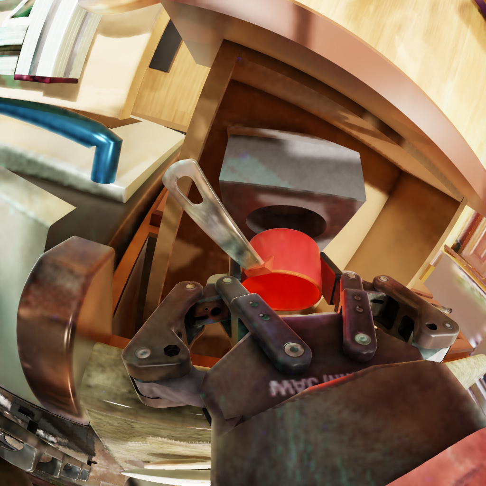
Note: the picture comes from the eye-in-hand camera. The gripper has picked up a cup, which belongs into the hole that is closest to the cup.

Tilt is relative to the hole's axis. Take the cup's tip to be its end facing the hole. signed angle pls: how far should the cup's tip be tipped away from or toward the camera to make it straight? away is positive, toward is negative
-18°
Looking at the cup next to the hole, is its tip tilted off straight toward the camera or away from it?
Its tip is tilted off away from the camera.
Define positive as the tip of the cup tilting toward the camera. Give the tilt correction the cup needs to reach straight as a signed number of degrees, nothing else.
18
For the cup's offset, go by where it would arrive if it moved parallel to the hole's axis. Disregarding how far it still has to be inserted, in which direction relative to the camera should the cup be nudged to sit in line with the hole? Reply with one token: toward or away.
toward
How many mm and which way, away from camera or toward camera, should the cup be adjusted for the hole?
16.7 mm toward the camera.
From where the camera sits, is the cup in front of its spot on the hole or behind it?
behind
